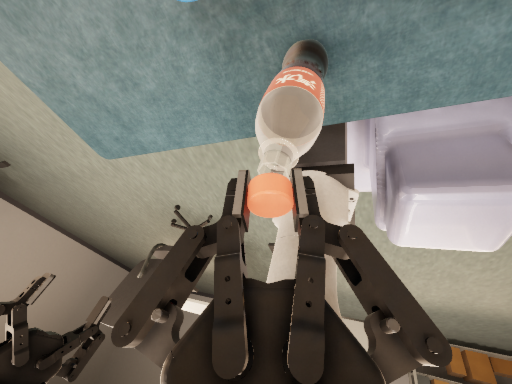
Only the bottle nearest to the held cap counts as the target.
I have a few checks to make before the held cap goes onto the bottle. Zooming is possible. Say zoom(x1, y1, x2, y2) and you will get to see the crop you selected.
zoom(220, 120, 320, 220)
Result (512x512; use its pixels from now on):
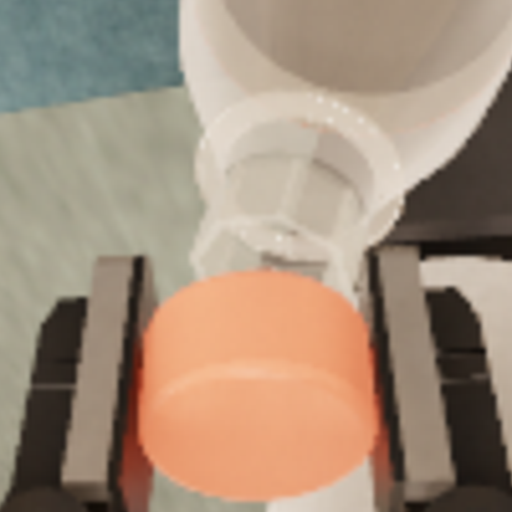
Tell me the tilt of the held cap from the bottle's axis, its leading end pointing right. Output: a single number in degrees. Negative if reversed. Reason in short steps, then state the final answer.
Leading end at (255, 339)
10 mm back along its center line: (256, 401)
If it were straight, that would be at (238, 396)
The difference has a component of 19.0 px right
At about 7.93 px/mm, that's 19.0 / 7.93 = 2.4 mm
Its tail end leans asin(2.4 / 10) = 14° that way, so its leading end points left
Final answer: -14
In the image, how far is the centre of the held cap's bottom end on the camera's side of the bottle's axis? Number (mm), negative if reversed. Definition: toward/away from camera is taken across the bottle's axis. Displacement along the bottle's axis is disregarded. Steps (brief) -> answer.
Leading end at (255, 339), bottle at (270, 276)
Gap along the axis ≈ 15.6 mm
Pushed straight on, it lands at (280, 259)
Its miss has a component of 18.8 px toward the camera
Scale that way ≈ 4.98 px/mm
Offset = 18.8 / 4.98 = 3.8 mm
Final answer: 3.8
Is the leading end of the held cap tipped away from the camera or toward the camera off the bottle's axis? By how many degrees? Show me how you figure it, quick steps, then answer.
Leading end at (255, 339)
10 mm back along its center line: (256, 401)
If it were straight, that would be at (238, 396)
The difference has a component of 0.3 px away from the camera
At about 4.84 px/mm, that's 0.3 / 4.84 = 0.1 mm
Its tail end leans asin(0.1 / 10) = 1° that way, so its leading end points toward the camera
Final answer: toward, 1 deg
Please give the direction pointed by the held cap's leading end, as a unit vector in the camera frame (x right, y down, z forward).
[0.03, -0.79, 0.61]
